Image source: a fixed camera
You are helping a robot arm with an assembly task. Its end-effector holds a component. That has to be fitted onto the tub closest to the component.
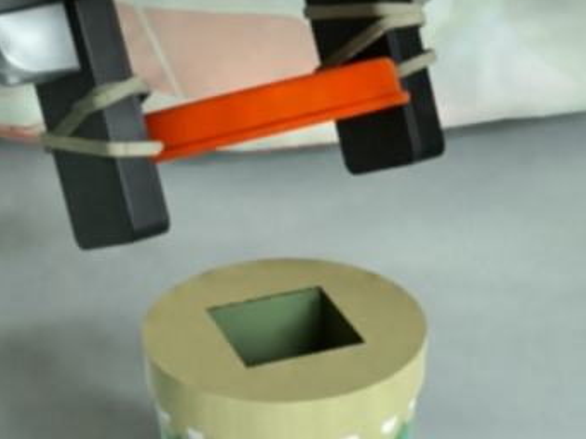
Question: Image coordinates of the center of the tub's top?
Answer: [284, 325]

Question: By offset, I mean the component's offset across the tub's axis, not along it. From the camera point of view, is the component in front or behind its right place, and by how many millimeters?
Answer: Behind, 14.1 mm

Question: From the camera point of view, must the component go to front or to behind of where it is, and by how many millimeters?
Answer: To front, 14.1 mm

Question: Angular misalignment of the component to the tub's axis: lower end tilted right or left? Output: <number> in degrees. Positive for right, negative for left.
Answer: 12

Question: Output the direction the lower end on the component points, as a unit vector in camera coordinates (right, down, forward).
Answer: [0.23, 0.96, 0.13]

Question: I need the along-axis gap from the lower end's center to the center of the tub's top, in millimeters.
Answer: 27.0 mm

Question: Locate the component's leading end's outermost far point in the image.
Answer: [268, 133]

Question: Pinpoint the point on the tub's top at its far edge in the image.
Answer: [281, 257]

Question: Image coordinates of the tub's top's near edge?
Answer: [287, 403]

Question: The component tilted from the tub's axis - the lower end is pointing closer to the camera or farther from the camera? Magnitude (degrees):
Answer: closer, 24°

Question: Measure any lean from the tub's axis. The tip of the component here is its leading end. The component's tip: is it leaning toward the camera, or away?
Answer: toward

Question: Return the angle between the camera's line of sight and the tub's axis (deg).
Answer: 60°

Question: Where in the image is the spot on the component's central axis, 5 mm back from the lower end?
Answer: [246, 108]

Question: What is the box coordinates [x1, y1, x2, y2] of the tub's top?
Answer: [143, 258, 425, 401]

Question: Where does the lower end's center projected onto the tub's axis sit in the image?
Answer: [281, 175]

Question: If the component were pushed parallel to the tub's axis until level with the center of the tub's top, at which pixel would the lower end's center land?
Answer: [258, 284]

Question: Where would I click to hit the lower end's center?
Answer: [253, 138]

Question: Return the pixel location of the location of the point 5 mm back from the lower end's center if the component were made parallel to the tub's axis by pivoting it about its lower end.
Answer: [253, 109]

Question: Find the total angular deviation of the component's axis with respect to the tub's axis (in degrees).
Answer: 27°
